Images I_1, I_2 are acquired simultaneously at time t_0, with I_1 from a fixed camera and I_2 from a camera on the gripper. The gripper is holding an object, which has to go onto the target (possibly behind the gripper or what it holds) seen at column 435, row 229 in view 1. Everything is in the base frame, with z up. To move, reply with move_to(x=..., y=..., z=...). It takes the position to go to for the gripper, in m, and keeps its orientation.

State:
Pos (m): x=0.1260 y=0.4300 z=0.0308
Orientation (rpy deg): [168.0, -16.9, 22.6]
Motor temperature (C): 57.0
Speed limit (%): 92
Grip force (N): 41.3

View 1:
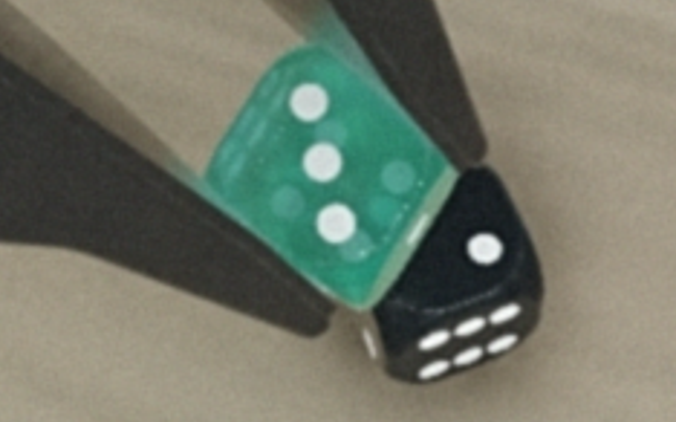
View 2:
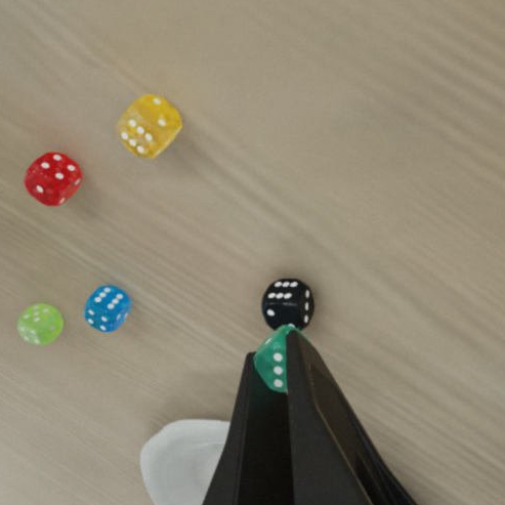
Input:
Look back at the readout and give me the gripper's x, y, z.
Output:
x=0.1260 y=0.4300 z=0.0308
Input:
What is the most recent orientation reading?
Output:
[168.0, -16.9, 22.6]
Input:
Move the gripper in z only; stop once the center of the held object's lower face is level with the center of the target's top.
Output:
move_to(x=0.1260, y=0.4300, z=0.0198)
